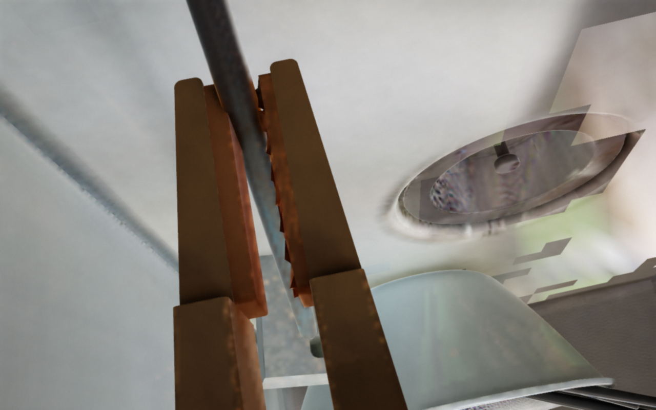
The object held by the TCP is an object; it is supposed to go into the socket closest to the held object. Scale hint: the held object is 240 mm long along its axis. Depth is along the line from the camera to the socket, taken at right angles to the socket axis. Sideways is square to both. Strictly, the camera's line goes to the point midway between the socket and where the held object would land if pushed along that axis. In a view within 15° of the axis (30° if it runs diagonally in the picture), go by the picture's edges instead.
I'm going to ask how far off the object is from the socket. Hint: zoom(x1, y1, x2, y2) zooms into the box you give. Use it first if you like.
zoom(260, 290, 360, 390)
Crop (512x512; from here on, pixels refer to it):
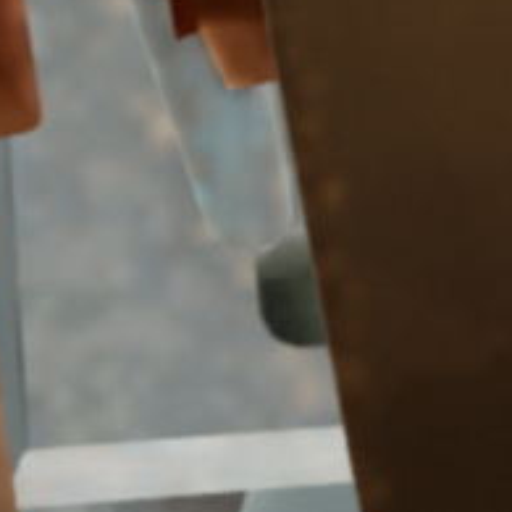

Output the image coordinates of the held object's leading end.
(248, 201)

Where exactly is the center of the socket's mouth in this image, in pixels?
(313, 285)

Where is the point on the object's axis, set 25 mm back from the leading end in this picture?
(229, 140)

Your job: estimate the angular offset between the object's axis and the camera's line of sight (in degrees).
11°

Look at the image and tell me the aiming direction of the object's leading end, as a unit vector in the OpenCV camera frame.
[0.03, 0.37, 0.93]

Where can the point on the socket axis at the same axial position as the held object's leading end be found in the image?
(355, 220)

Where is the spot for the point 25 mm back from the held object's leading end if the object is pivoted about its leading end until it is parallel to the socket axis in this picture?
(294, 113)

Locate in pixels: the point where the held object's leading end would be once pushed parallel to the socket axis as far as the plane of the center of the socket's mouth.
(213, 267)

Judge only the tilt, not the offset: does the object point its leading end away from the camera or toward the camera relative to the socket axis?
Away

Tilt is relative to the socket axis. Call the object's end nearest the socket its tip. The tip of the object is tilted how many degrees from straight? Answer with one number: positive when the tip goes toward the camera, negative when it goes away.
-10°

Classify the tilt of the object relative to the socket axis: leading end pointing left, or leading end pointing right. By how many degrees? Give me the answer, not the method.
Right, 7°
